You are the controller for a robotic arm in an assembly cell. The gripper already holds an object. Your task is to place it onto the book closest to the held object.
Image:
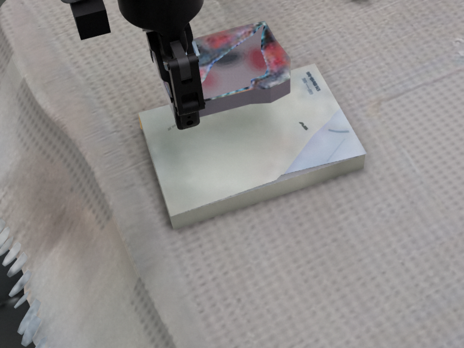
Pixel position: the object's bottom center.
[226, 80]
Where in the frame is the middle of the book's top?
[247, 134]
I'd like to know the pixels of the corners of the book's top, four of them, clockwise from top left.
[131, 114], [314, 62], [369, 155], [171, 215]
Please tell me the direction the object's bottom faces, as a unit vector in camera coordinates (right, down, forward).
[0.06, 0.63, 0.78]
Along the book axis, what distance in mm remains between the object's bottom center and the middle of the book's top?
75.0 mm
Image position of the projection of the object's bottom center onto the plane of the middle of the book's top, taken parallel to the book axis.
[229, 131]
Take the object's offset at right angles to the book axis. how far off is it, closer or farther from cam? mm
farther, 6.0 mm
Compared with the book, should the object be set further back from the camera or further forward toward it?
Further forward
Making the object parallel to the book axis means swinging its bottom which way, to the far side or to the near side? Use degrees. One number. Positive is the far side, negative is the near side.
1
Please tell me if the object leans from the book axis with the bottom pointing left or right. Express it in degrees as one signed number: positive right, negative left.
2
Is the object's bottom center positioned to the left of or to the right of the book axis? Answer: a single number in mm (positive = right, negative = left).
-18.4
